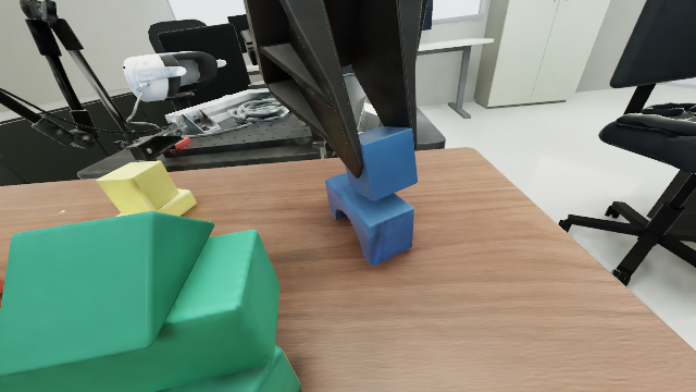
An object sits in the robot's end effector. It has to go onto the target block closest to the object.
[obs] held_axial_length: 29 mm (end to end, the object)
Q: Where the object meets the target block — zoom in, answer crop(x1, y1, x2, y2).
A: crop(260, 70, 500, 310)
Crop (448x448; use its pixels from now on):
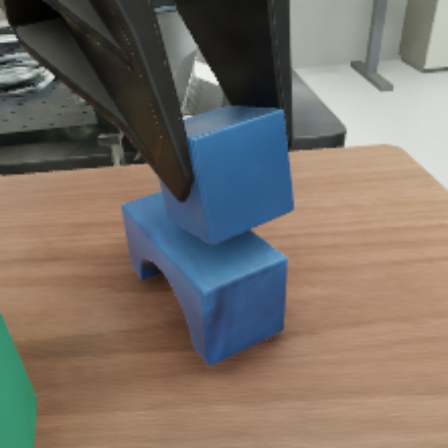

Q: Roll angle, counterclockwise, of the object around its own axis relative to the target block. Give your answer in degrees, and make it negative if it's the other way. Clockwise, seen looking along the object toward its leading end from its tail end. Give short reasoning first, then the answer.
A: Across its leading end, its midline runs from [187, 232] to [266, 200]
Matched to the target block, that would run from [187, 232] to [266, 200]
So it's rolled about 0°
Final answer: 0

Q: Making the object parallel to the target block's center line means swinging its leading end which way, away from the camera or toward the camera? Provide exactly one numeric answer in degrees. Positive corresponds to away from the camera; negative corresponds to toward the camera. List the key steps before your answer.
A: If it were straight, the object would be seen about 59° from end-on
It's seen about 67° from end-on
Its tail end leans 67 - 59 = 8° away from the camera, so its leading end points toward the camera
Final answer: 8

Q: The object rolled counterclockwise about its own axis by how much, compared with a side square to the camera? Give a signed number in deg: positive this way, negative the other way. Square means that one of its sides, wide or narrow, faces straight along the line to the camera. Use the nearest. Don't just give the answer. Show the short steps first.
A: Across its leading end, its midline runs from [187, 232] to [266, 200]
Square to the camera, that would run from [182, 223] to [276, 207]
So it's rolled about 29° counterclockwise
Final answer: 29

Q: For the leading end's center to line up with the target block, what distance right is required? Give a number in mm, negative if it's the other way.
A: -11.0

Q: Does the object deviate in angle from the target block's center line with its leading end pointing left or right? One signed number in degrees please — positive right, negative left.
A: 7

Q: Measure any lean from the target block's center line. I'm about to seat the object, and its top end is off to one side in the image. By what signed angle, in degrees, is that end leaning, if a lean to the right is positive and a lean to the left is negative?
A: -7°

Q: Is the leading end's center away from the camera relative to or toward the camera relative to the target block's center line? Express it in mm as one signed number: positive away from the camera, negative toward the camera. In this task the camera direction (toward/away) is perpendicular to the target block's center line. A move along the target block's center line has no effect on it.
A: -5.1

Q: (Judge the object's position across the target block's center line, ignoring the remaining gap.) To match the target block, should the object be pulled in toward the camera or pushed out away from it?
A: Pushed out

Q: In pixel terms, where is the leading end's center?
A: [228, 215]

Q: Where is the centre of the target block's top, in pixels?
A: [193, 226]

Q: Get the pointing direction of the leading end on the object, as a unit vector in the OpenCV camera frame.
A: [0.22, 0.89, 0.40]

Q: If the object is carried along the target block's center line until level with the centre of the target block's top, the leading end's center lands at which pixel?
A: [228, 233]
